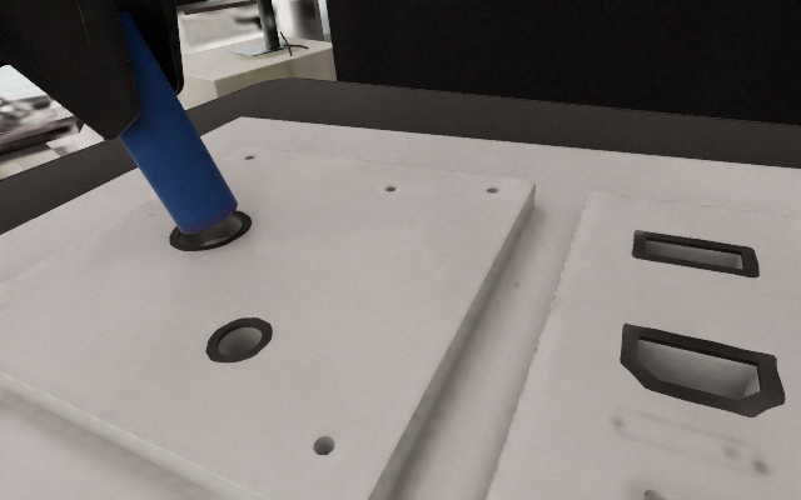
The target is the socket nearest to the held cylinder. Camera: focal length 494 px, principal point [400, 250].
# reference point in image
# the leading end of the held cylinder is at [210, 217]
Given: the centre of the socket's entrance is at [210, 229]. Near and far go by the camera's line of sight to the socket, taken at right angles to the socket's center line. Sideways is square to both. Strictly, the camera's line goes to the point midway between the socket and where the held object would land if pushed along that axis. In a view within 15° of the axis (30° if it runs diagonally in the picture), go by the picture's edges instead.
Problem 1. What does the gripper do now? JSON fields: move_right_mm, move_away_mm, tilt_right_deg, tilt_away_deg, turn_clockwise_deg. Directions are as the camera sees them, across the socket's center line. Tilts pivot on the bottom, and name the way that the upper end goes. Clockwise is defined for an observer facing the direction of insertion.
{"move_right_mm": -1.0, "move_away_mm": 3.8, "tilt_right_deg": 12, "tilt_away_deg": -9, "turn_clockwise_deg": 0}
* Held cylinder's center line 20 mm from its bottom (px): [168, 149]
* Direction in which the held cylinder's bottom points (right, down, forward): [0.33, 0.81, 0.49]
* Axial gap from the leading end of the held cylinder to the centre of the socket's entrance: 0.0052 m
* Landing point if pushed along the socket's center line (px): [216, 234]
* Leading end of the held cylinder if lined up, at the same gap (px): [204, 213]
